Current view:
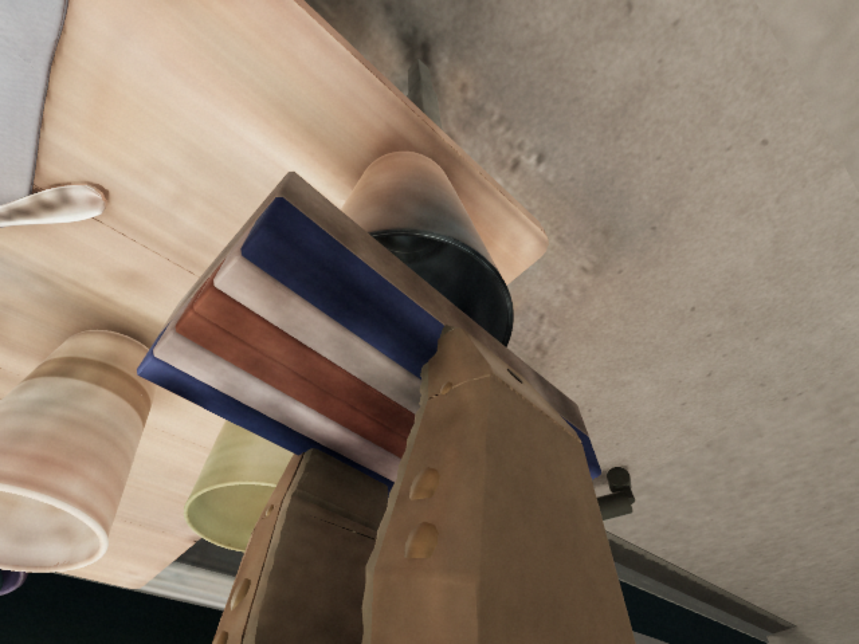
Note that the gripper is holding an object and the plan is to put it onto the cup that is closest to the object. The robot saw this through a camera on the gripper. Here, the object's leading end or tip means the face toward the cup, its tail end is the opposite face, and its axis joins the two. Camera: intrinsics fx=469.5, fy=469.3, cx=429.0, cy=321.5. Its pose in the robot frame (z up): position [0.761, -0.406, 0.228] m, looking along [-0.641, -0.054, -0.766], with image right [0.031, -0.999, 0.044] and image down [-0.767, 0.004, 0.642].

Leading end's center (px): x=399, y=358
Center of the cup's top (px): x=404, y=330
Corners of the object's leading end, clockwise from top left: x=292, y=166, x=577, y=403, x=462, y=470, x=178, y=302
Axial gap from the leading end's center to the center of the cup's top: 7 mm
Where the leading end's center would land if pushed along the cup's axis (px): x=399, y=343

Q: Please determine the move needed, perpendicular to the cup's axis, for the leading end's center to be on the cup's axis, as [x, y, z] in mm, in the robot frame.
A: [5.8, -1.5, 0.0]

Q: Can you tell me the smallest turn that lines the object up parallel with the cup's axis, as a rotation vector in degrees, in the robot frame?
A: [1, -1, 0]

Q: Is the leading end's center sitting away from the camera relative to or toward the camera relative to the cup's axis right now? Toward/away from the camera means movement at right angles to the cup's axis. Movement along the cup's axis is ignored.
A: Away

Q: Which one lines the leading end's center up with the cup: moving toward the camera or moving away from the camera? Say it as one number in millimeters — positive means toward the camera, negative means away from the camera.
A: 6

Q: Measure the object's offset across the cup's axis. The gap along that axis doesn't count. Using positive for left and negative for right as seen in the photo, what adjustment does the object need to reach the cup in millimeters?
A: -1 mm

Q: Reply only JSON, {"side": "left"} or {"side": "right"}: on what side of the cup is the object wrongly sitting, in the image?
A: {"side": "left"}

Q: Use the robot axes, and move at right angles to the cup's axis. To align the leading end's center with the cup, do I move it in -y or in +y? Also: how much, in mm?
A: -y, 1 mm

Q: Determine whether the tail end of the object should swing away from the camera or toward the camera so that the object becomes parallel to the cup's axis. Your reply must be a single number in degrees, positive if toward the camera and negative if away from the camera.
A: -1

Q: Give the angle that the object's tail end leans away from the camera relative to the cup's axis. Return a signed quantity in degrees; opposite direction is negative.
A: -1
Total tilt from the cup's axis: 1°
